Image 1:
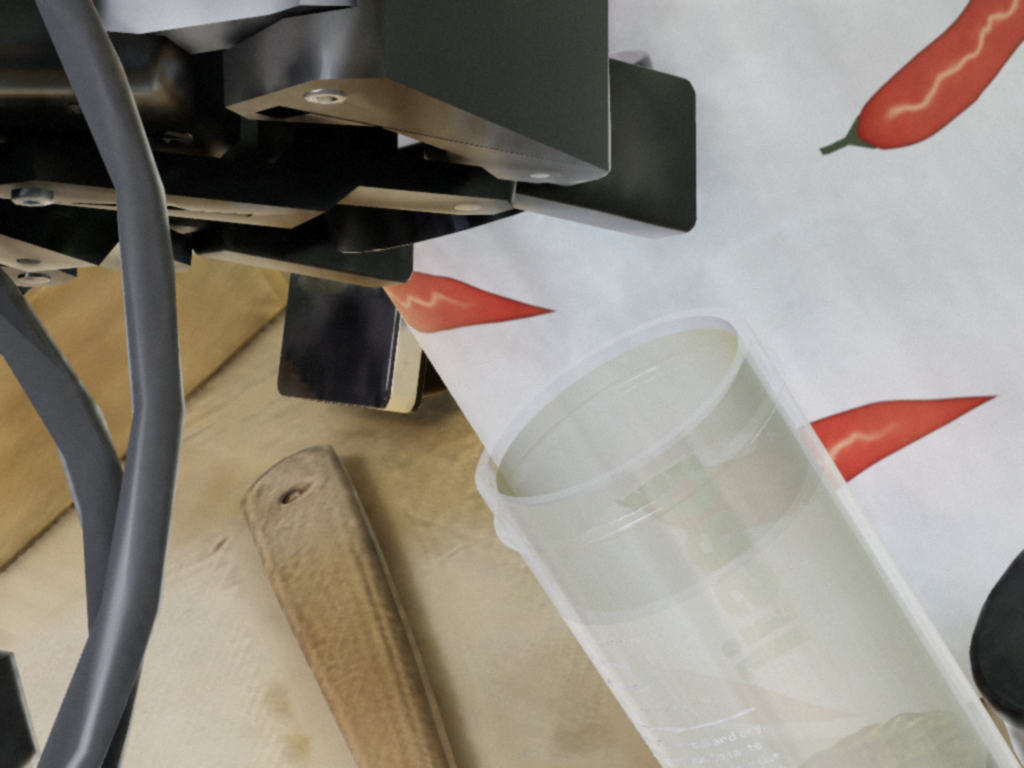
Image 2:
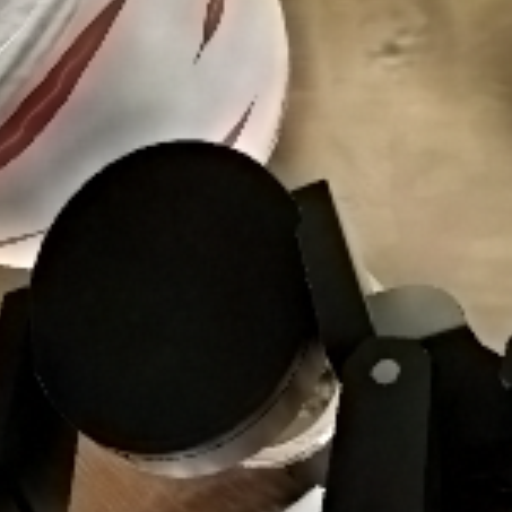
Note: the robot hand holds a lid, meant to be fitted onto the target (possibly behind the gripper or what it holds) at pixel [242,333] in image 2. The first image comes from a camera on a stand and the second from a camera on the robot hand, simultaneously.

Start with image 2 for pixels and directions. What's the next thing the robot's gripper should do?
Tilt the lid's tail end 2 deg right and 17 deg down in the image, pivoting on its leading end. Move the lid 4.3 mm down in the image. Then guide it straight on.
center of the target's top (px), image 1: (611, 404)
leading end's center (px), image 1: (506, 192)
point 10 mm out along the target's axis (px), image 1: (576, 350)
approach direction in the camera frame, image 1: [0.51, 0.78, 0.35]
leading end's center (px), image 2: (188, 305)
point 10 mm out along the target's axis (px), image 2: (229, 333)
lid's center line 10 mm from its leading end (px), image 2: (168, 284)
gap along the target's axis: 35.0 mm
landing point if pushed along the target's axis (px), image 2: (239, 311)
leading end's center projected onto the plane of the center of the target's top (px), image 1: (629, 386)
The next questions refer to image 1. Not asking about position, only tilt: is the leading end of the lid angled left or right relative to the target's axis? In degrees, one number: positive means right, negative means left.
-14
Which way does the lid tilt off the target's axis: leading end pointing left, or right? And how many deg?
left, 14 deg
